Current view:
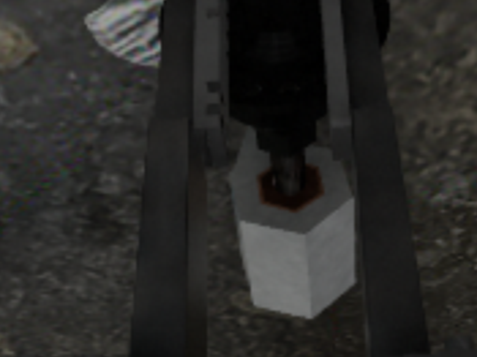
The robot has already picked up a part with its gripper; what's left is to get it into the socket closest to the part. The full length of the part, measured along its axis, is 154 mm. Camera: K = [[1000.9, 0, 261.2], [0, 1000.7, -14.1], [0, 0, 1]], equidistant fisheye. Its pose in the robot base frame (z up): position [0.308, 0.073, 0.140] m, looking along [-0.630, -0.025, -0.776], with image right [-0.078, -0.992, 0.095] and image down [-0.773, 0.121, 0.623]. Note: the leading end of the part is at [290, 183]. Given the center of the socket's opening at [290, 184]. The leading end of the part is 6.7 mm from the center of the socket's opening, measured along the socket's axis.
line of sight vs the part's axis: 34 degrees
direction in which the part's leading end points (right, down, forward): [0.08, 0.71, 0.70]
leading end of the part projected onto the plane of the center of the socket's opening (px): [291, 201]
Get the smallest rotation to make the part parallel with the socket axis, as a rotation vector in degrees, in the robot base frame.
[0, 6, 0]
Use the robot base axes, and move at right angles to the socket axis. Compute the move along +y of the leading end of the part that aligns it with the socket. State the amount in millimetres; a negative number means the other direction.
-0.2
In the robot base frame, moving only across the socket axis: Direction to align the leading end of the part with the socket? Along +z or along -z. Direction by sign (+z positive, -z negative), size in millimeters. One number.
-5.1
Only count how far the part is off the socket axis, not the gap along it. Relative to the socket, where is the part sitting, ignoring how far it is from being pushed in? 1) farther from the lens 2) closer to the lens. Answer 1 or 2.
2
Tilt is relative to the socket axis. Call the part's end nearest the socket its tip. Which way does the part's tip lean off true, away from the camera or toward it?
Away
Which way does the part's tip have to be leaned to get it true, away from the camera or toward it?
Toward
